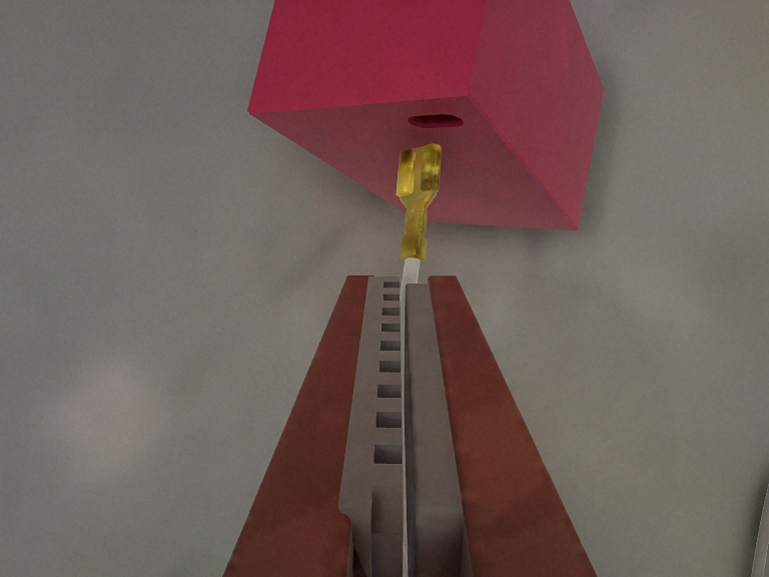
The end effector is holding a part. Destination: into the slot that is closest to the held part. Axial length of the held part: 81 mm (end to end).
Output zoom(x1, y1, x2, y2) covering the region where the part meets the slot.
zoom(310, 60, 520, 270)
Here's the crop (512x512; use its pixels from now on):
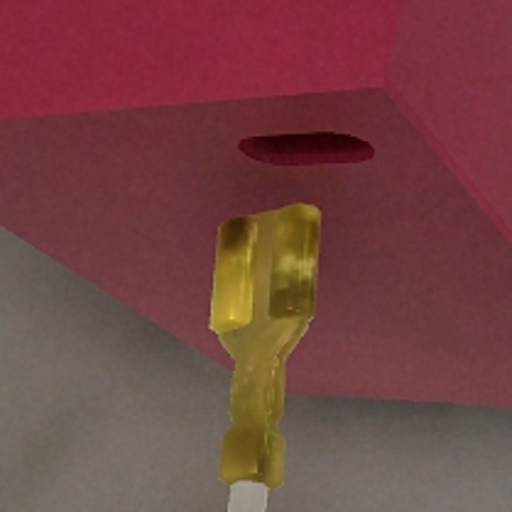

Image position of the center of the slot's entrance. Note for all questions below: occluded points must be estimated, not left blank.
(305, 149)

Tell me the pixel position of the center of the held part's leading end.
(269, 210)

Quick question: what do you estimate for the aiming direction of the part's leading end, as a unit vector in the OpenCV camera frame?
[0.05, -0.97, 0.24]

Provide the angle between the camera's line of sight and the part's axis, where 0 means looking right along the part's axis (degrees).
61°

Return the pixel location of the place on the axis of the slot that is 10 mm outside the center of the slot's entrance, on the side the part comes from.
(270, 310)

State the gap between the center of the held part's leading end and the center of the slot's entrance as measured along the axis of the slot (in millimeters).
1.6 mm

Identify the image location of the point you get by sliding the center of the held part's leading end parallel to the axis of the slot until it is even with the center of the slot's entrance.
(274, 187)

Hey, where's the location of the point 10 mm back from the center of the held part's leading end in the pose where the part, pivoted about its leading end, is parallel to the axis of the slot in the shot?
(236, 360)

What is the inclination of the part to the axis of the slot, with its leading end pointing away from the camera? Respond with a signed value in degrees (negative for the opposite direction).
+8

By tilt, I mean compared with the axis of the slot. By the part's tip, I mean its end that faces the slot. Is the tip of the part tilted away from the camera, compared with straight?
Yes

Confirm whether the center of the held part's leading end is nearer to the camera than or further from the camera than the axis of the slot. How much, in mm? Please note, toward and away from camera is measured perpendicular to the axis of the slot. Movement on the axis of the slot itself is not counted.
Further, 6.6 mm

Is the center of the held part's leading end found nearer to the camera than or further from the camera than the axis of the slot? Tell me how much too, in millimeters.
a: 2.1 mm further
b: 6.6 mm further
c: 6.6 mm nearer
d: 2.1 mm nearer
b

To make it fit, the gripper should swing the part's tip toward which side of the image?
Right

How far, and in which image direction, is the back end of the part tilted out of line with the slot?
9° to the right
